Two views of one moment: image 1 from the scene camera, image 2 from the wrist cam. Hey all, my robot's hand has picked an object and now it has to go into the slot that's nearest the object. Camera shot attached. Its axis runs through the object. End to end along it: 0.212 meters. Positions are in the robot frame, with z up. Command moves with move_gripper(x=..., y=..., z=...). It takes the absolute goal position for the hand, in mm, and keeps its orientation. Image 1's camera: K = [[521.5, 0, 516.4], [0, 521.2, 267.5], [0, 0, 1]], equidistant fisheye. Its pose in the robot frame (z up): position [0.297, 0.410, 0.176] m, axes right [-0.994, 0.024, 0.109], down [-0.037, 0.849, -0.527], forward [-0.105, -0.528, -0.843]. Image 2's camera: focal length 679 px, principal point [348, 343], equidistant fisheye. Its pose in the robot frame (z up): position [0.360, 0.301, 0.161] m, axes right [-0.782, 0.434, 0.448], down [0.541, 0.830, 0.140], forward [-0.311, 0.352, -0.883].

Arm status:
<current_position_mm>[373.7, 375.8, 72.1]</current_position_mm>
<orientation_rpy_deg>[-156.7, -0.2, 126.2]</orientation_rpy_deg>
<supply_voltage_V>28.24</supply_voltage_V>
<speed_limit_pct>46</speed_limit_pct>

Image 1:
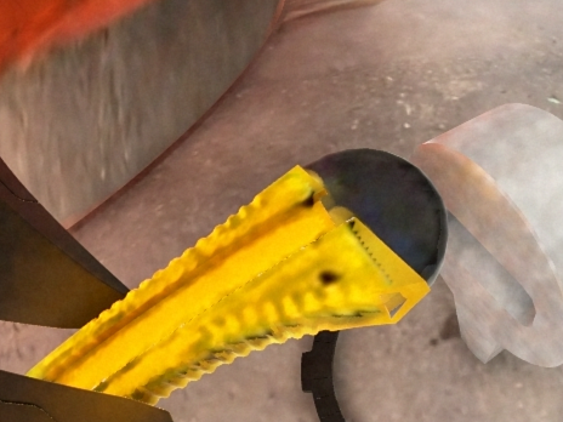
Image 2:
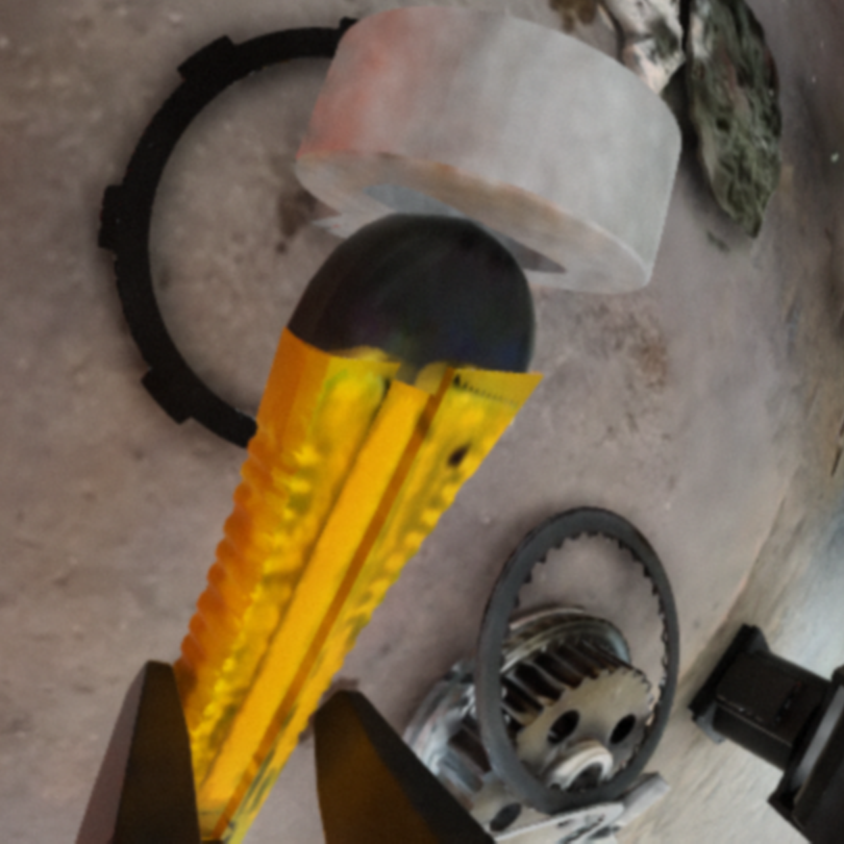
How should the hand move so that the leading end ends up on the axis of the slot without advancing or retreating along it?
move_gripper(x=365.2, y=385.9, z=51.4)
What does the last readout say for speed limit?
46%
